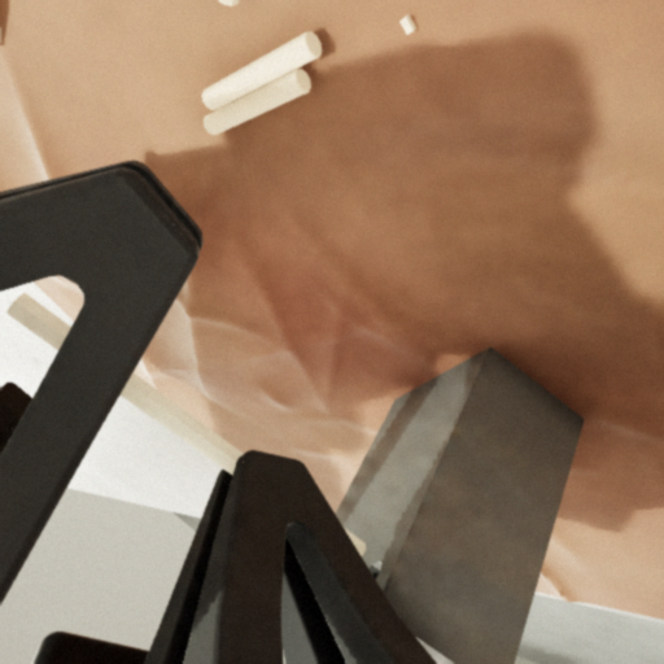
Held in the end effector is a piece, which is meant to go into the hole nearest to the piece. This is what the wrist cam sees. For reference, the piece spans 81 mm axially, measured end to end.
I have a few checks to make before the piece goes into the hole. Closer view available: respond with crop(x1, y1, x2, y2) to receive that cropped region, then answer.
crop(280, 490, 410, 620)
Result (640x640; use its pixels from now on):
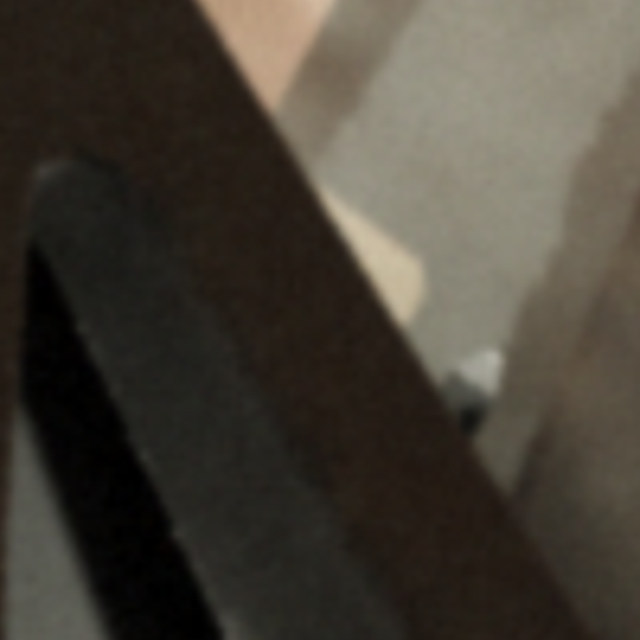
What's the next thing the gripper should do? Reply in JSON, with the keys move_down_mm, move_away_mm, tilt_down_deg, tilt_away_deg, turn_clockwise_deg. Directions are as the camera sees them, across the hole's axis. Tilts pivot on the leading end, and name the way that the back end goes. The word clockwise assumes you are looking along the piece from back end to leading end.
{"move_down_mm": 2.1, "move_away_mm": 0.3, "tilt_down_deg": 1, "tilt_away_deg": 12, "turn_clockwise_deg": 0}
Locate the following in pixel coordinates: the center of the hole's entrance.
(451, 415)
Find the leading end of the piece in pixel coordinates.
(386, 306)
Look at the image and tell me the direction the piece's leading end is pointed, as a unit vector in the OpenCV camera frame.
[0.72, 0.63, 0.29]
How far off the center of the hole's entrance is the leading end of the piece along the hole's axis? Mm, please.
5 mm
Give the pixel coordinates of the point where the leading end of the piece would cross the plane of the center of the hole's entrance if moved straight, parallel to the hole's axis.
(480, 372)
